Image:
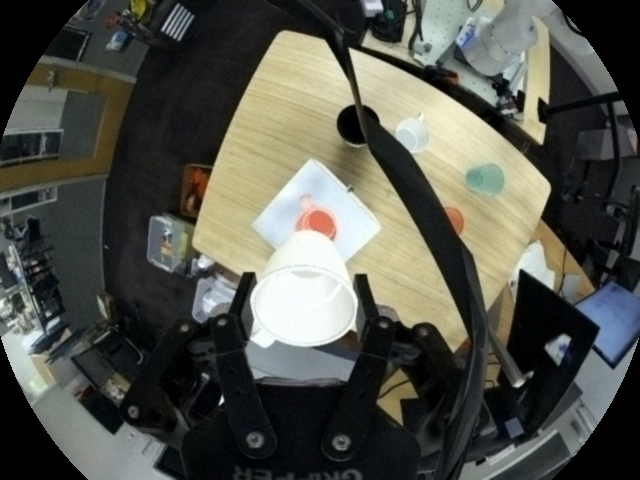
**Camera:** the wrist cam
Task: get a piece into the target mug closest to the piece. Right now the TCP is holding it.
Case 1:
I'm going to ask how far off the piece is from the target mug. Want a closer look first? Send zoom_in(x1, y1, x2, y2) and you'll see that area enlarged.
zoom_in(200, 150, 400, 350)
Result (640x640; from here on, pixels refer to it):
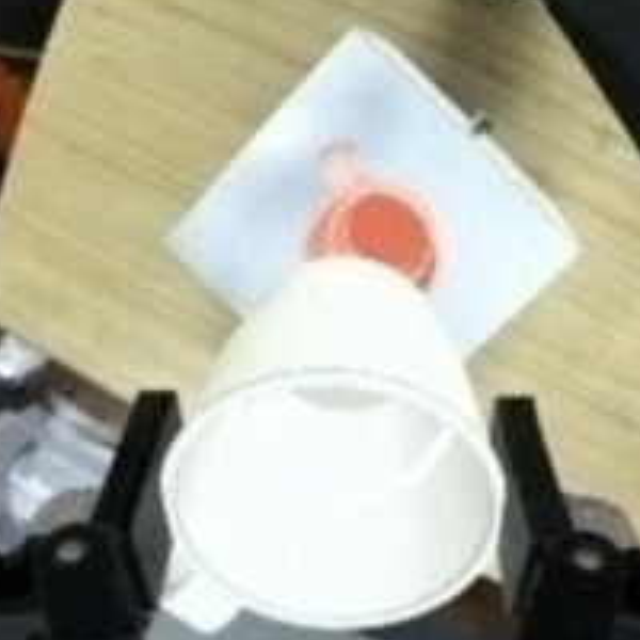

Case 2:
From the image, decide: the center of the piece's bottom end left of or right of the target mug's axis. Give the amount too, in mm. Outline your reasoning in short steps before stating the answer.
Leading end at (344, 339), target mug at (370, 256)
Gap along the axis ≈ 141.3 mm
Pushed straight in, it lands at (400, 231)
Its miss has a component of 30.7 px right
Scale that way ≈ 2.27 px/mm
Offset = 30.7 / 2.27 = 13.5 mm
So: right, 13.5 mm

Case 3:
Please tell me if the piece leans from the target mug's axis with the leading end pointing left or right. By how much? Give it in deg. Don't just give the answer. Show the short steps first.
Leading end at (344, 339)
50 mm back along its center line: (335, 465)
If it were straight, that would be at (299, 425)
The difference has a component of 33.3 px right
At about 5.13 px/mm, that's 33.3 / 5.13 = 6.5 mm
Its rear end leans asin(6.5 / 50) = 7° that way, so its leading end points left
So: left, 7°

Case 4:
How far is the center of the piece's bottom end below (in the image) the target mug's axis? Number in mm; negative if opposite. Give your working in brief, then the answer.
Leading end at (344, 339), target mug at (370, 256)
Gap along the axis ≈ 141.3 mm
Pushed straight in, it lands at (400, 231)
Its miss has a component of 25.7 px up in the image
Scale that way ≈ 2.23 px/mm
Offset = 25.7 / 2.23 = 11.5 mm
So: -11.5

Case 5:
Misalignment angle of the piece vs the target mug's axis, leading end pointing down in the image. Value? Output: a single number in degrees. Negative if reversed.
-10

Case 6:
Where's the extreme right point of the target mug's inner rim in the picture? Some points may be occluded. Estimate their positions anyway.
(435, 258)

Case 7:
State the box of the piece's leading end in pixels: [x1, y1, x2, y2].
[253, 253, 437, 414]

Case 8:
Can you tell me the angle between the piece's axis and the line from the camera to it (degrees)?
30°

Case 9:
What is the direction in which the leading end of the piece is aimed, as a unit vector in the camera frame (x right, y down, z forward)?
[-0.01, -0.43, 0.90]
